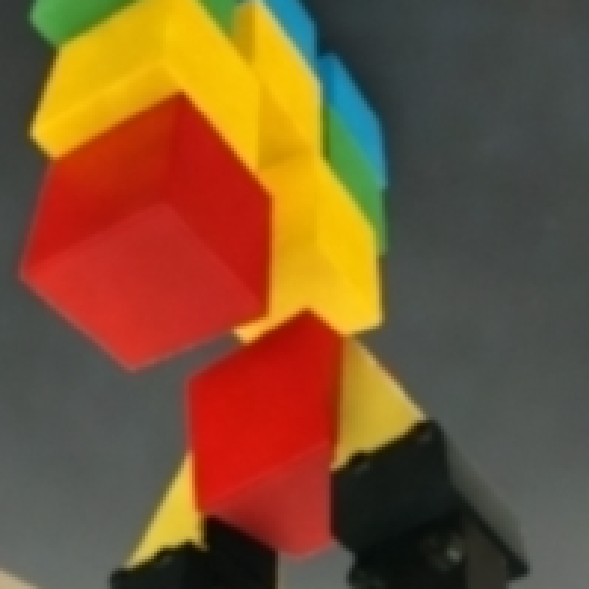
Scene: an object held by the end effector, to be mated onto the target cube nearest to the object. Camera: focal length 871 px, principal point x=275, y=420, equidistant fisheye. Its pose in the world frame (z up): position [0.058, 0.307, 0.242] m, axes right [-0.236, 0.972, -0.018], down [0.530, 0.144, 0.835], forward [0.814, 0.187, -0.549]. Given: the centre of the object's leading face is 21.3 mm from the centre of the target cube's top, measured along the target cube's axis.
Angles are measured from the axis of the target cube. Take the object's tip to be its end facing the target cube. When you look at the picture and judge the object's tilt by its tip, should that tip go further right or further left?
The tip should go further right.
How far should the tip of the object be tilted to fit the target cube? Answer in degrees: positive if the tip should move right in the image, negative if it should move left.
+7°
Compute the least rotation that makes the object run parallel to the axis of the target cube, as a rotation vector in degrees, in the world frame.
[6, 3, 0]
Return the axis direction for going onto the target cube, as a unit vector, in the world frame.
[0.00, 0.00, -1.00]
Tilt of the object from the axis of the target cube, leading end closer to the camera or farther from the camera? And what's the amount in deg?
1 degree farther
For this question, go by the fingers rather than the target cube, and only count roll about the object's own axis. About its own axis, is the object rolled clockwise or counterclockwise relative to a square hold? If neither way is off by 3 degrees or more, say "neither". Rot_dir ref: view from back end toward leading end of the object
neither
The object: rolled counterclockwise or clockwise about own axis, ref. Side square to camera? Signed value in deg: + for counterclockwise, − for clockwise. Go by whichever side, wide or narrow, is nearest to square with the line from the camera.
+33
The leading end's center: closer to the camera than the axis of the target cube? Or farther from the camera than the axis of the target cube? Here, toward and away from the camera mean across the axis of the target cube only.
Closer
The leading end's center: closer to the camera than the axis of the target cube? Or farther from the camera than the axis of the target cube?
Closer
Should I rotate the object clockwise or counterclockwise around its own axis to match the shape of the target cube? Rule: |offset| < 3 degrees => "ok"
Clockwise
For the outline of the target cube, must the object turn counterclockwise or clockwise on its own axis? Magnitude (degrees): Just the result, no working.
8 degrees clockwise
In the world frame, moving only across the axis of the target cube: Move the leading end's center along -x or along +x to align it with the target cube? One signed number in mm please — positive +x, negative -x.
+4
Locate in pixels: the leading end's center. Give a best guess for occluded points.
x=292, y=376
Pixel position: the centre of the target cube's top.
x=289, y=308
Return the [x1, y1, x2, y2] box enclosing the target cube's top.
[191, 240, 383, 365]
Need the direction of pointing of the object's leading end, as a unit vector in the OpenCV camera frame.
[-0.10, -0.82, 0.57]
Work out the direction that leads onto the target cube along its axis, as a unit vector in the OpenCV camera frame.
[0.02, -0.84, 0.55]
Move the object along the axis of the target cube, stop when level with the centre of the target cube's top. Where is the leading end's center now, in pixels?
x=293, y=294
